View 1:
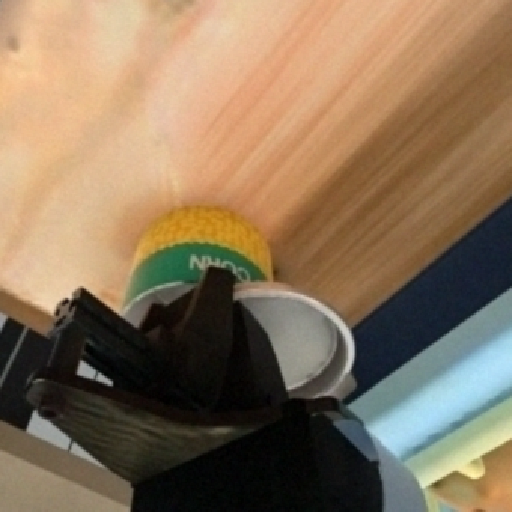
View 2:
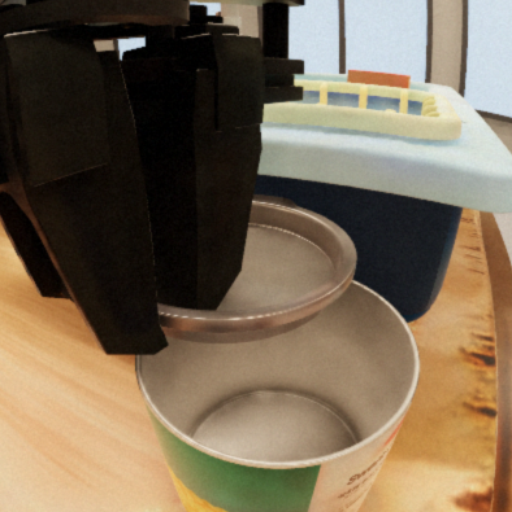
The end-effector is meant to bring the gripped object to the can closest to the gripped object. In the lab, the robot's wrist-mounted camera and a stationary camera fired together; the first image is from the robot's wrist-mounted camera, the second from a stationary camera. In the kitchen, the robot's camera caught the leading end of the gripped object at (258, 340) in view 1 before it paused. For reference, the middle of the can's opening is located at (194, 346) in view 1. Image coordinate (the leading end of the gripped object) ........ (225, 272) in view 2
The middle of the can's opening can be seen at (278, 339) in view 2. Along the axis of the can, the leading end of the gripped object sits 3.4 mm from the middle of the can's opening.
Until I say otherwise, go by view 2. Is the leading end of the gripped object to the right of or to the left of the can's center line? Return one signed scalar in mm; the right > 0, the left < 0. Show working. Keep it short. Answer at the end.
Leading end at (225, 272), can at (278, 339)
Gap along the axis ≈ 3.4 mm
Pushed straight in, it lands at (226, 283)
Its miss has a component of 49.5 px to the left
Scale that way ≈ 4.36 px/mm
Offset = 49.5 / 4.36 = 11.4 mm
Answer: -11.4

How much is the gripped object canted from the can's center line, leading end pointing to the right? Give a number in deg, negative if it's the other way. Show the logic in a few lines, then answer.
Leading end at (225, 272)
10 mm back along its center line: (224, 235)
If it were straight, that would be at (223, 236)
The difference has a component of 1.7 px to the right
At about 4.26 px/mm, that's 1.7 / 4.26 = 0.4 mm
Its rear end leans asin(0.4 / 10) = 2° that way, so its leading end points to the left
Answer: -2

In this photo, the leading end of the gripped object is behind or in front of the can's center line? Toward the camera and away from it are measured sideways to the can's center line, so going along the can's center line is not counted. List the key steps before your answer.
View 2: leading end at (225, 272), can at (278, 339)
View 1: leading end at (258, 340), can at (194, 346)
Let g be the gap along the axis, d the offset away from view 2's camera, and s the offset to the right in view 2
s ≈ -11.4 mm
In view 2 it looks 16.1 mm out along the axis: 0.74 g + 0.67 d + 0.06 s = 16.1
In view 1 it looks 22.1 mm across the axis (right is positive): 1.0 d - 0.08 s = 22.1
Solving: g = 3.5 mm, d = 21.2 mm
Answer: Behind

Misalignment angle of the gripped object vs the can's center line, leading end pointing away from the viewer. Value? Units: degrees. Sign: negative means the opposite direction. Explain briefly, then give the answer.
If it were straight, the gripped object would be seen about 58° from end-on
It's seen about 60° from end-on
Its rear end leans 60 - 58 = 2° away from the viewer, so its leading end points toward the viewer
Answer: -2
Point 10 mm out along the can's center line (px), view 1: (193, 366)
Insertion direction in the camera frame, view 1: [0.09, -0.55, 0.83]
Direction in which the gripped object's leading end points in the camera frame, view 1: [0.06, -0.59, 0.81]
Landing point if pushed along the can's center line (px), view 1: (258, 333)
